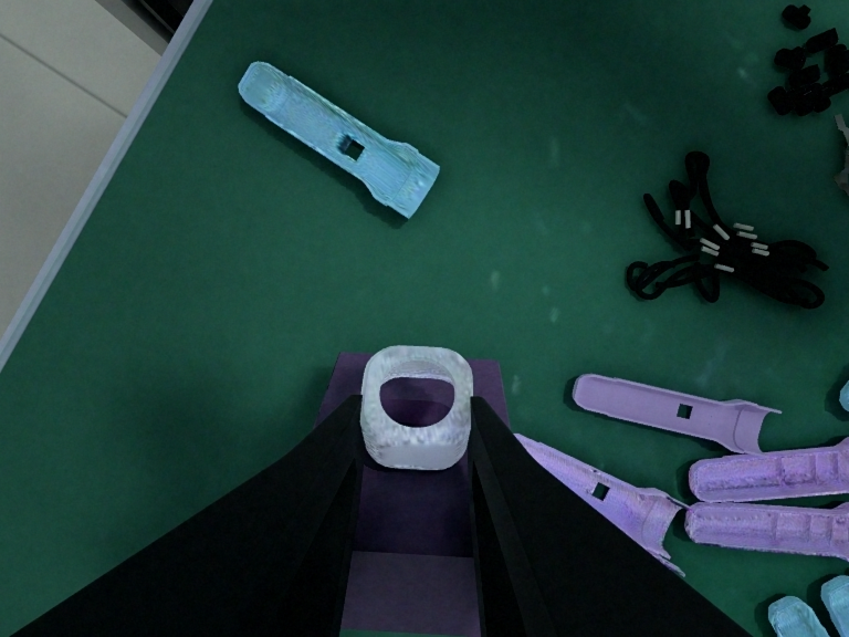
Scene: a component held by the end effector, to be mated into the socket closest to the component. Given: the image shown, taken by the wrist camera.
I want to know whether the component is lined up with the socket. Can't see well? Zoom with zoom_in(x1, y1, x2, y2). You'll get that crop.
zoom_in(270, 290, 560, 580)
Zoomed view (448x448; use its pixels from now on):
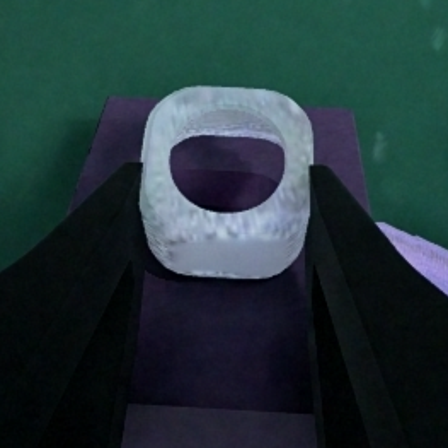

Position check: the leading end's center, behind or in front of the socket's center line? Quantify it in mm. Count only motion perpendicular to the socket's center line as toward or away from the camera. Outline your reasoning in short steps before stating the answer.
Leading end at x=227, y=199, socket at x=214, y=221
Gap along the axis ≈ 11.3 mm
Pushed straight in, it lands at x=224, y=248
Its miss has a component of 26.8 px toward the viewer
Scale that way ≈ 4.04 px/mm
Offset = 26.8 / 4.04 = 6.6 mm
=> 6.6 mm in front

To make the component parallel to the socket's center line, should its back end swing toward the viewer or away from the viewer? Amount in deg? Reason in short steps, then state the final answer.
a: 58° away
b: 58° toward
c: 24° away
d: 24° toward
If it were straight, the component would be seen about 48° from end-on
It's seen about 24° from end-on
Its back end leans 48 - 24 = 24° toward the viewer, so its leading end points away from the viewer
=> c
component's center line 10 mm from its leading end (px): x=227, y=172
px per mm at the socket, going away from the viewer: 3.9
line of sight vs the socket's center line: 47°
